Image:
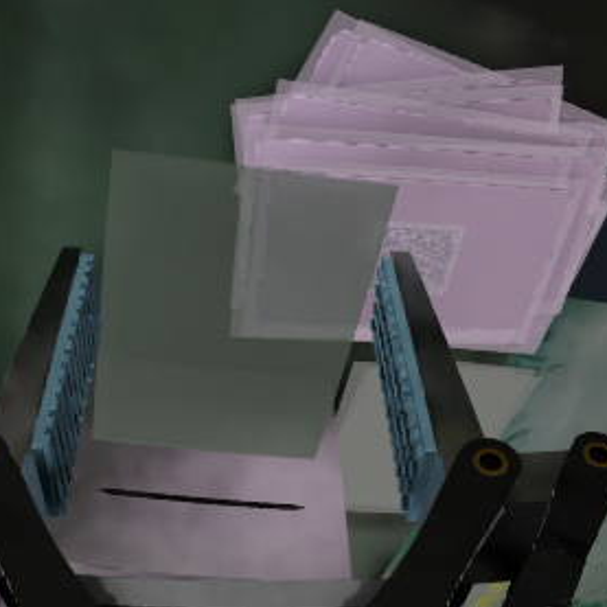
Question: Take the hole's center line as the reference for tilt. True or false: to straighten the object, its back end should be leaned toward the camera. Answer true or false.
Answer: true

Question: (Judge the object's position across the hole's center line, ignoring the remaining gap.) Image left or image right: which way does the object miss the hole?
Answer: Image left
